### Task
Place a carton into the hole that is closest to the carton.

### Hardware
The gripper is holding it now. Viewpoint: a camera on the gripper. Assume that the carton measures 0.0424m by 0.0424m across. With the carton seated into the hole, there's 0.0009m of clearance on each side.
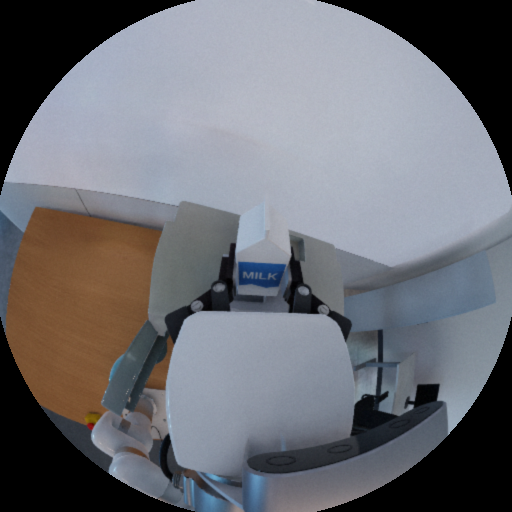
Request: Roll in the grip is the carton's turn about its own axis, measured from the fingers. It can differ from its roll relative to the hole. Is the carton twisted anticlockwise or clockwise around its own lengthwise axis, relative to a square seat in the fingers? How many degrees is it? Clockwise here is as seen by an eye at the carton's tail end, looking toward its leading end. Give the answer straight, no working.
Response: Clockwise, 1 degree

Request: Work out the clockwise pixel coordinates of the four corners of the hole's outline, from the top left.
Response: [230, 266], [266, 268], [265, 302], [226, 300]

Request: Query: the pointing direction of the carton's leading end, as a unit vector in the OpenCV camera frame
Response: [-0.06, 0.60, 0.80]

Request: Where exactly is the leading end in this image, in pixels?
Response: [257, 278]

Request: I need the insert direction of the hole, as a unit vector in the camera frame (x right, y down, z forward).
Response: [-0.05, 0.53, 0.85]

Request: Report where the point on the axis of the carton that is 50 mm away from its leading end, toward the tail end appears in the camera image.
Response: [261, 251]

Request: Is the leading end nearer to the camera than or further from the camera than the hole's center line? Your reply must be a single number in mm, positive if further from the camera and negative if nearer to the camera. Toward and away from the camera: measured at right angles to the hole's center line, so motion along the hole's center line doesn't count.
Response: 1.7

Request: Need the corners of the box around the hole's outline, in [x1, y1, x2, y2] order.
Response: [226, 266, 266, 302]

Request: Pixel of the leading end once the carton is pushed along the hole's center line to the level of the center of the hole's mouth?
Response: [257, 283]

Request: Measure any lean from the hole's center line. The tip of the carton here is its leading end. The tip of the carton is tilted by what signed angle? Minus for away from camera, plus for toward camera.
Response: +5°

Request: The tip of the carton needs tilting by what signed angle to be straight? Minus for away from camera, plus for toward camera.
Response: -5°

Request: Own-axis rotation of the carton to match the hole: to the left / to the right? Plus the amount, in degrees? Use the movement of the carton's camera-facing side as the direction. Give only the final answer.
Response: Left, 1 degree

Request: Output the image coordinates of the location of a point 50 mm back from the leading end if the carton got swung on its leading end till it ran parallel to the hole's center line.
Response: [261, 255]

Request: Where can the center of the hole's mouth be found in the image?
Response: [247, 283]

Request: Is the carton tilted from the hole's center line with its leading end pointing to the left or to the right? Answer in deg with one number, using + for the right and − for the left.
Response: 0

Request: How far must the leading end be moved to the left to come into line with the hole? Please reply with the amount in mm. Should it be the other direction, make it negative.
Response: 11.6

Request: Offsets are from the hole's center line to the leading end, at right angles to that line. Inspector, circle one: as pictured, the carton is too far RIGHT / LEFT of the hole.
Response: Right
